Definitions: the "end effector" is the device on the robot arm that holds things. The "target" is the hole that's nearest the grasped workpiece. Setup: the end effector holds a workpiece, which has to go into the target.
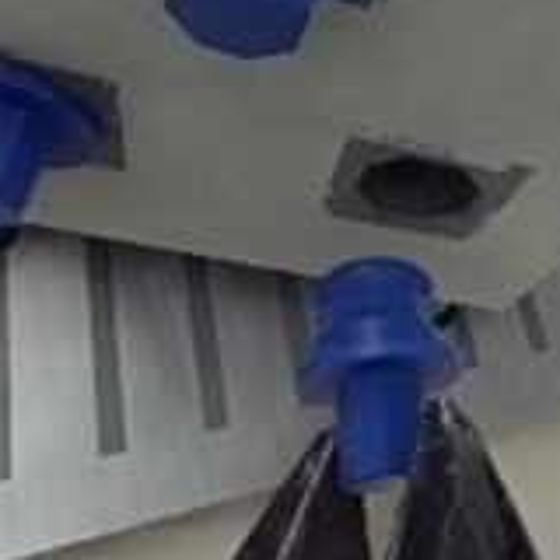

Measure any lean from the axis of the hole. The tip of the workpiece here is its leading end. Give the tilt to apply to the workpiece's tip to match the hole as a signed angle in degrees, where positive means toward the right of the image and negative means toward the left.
+11°
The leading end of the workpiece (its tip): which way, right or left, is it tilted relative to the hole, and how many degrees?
Left, 11°
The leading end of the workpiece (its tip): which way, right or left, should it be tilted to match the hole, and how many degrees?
Right, 11°
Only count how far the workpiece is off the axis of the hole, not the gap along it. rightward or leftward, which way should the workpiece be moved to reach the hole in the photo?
rightward
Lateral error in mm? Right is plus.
-5.4 mm
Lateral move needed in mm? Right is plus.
5.4 mm
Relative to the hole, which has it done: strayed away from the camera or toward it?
away
